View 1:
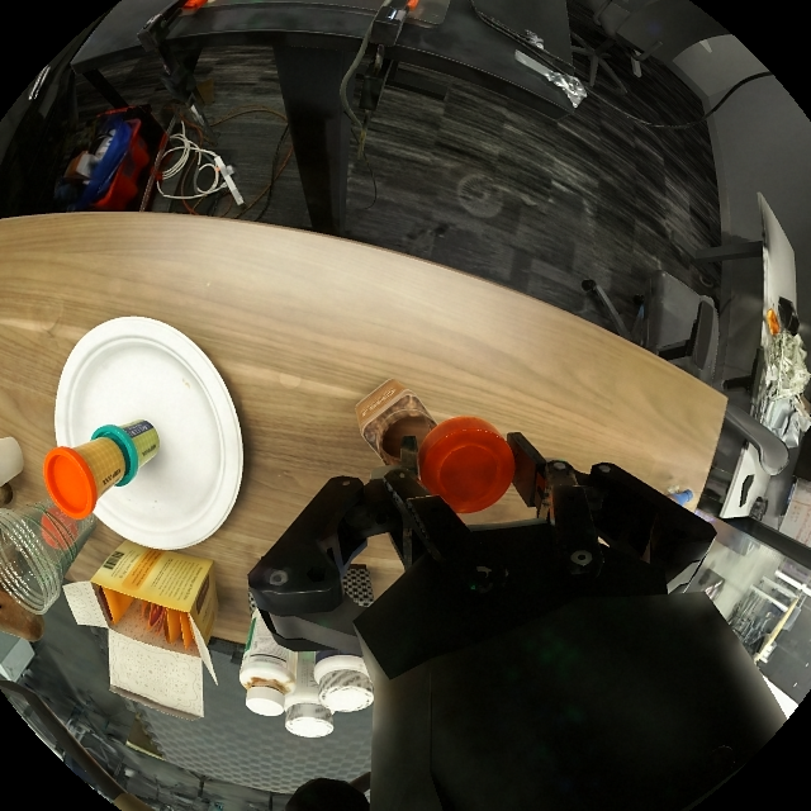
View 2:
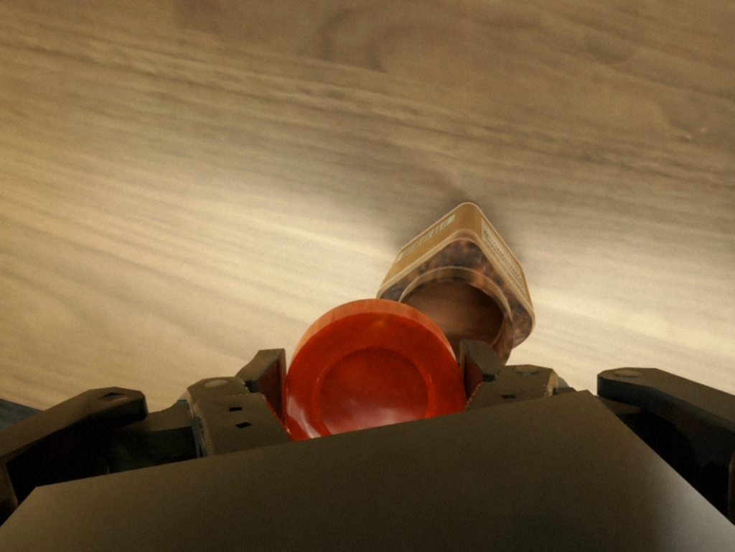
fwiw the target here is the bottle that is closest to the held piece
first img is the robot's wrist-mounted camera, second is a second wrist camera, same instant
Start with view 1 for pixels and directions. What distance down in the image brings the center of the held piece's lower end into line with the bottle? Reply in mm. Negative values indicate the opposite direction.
1.7
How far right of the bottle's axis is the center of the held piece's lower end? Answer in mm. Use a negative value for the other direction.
18.7
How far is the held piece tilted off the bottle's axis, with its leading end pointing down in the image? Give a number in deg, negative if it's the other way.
-5
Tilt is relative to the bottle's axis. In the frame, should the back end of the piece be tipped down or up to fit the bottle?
up
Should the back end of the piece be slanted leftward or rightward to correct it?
It should be slanted rightward.
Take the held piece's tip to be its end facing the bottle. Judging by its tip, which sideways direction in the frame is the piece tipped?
Right
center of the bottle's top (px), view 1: [411, 445]
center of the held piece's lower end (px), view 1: [462, 459]
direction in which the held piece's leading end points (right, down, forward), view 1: [-0.02, -0.27, 0.96]
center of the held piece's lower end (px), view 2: [373, 381]
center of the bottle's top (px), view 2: [450, 336]
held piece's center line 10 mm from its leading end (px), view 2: [373, 394]
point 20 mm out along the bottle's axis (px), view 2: [447, 360]
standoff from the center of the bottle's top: 32.8 mm
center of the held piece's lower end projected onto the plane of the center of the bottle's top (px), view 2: [389, 339]
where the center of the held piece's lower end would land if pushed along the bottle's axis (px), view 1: [443, 440]
